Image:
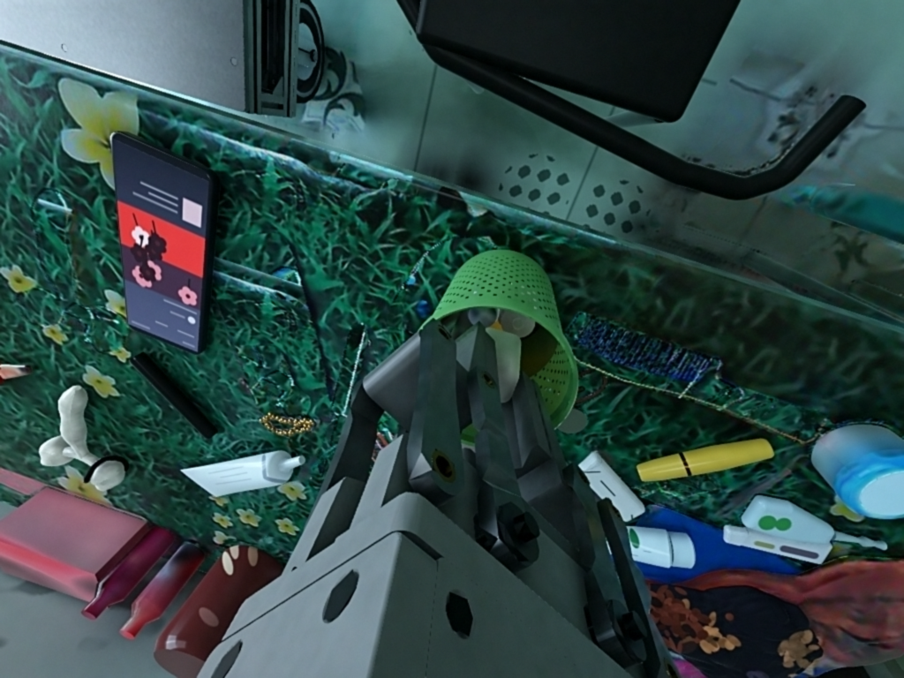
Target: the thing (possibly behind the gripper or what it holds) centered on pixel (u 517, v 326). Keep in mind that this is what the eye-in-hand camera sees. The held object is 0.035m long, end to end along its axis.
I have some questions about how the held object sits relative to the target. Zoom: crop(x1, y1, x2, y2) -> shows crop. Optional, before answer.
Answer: crop(460, 300, 560, 400)
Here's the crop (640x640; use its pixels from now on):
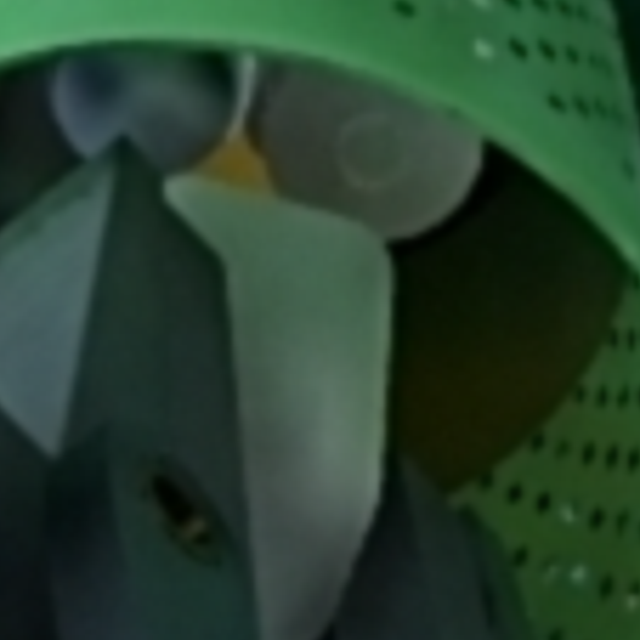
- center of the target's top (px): (371, 168)
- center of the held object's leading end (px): (244, 299)
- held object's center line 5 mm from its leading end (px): (238, 330)
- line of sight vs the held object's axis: 30°
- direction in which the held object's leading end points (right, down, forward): [0.19, -0.47, 0.86]
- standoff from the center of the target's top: 2.84 cm
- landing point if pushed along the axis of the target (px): (262, 152)
